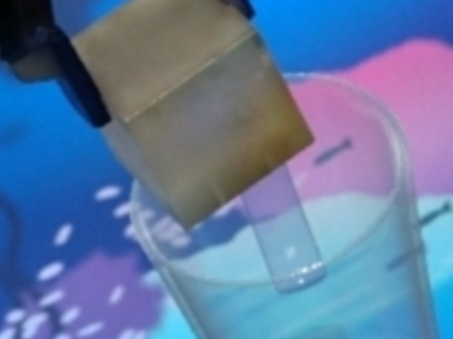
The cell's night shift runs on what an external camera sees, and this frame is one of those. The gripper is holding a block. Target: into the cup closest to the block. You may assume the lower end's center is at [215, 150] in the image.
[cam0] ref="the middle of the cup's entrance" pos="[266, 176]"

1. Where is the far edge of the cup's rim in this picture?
[234, 88]

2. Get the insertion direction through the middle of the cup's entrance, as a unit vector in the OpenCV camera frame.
[0.29, 0.65, 0.71]

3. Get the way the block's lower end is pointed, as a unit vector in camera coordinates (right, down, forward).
[0.40, 0.67, 0.62]

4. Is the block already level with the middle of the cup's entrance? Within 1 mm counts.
no

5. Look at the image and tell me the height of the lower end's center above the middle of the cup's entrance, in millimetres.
10.5 mm

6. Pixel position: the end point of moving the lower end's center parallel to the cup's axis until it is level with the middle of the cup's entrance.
[223, 172]

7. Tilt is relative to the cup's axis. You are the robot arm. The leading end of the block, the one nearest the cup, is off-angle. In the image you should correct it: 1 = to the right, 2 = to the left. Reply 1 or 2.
2

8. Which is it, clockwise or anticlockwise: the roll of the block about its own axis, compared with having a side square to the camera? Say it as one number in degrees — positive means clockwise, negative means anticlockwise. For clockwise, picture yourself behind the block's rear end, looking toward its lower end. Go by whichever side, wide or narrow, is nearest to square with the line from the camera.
-11

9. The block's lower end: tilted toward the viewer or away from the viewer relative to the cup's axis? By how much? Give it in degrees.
toward, 5°

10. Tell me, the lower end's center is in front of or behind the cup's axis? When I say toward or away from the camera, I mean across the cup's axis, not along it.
behind

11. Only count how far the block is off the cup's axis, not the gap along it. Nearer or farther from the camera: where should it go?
nearer

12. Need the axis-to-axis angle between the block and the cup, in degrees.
8°
